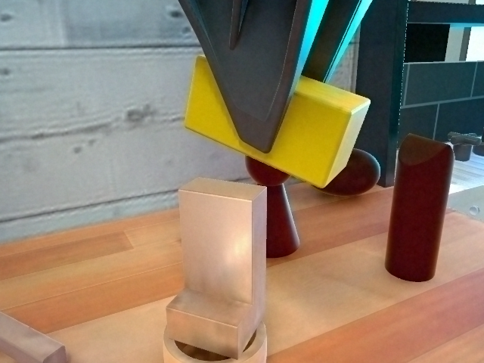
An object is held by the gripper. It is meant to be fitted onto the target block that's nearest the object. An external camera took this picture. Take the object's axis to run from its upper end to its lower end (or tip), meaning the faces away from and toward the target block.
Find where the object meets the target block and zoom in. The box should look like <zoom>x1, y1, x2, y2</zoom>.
<zoom>80, 20, 370, 310</zoom>
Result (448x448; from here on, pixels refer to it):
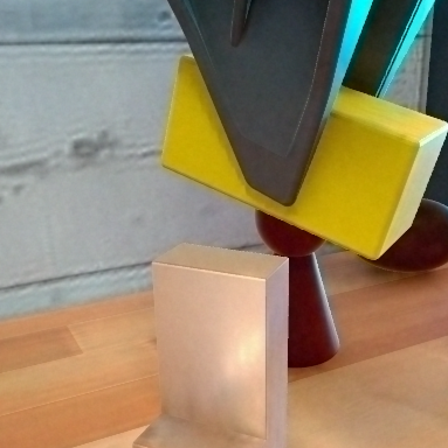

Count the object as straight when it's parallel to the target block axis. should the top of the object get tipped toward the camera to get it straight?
no

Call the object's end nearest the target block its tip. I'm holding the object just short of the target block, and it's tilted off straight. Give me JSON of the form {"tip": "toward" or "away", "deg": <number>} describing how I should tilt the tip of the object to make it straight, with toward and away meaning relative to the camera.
{"tip": "toward", "deg": 8}

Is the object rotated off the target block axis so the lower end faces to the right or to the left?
Left

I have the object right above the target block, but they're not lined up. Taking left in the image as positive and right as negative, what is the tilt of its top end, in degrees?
-14°

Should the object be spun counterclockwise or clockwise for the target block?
Counterclockwise

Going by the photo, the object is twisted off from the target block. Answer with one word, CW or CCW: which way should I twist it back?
CCW

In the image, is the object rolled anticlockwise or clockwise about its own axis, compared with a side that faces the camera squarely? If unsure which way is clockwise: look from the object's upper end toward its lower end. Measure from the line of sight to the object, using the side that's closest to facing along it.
Clockwise

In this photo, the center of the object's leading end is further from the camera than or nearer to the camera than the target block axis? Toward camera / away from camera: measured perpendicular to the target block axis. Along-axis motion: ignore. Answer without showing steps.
Further

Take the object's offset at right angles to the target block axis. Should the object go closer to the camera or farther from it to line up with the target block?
Closer

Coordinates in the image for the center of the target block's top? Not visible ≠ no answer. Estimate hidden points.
(219, 259)

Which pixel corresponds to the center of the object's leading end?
(285, 197)

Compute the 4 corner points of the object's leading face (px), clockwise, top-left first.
(157, 166), (217, 147), (411, 228), (375, 263)

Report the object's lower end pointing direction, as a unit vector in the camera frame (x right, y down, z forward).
[-0.23, 0.87, 0.44]

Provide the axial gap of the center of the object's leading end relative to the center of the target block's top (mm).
11.5 mm

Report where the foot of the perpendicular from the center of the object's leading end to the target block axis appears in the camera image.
(218, 213)

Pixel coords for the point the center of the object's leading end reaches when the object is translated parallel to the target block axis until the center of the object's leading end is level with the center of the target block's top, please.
(285, 240)
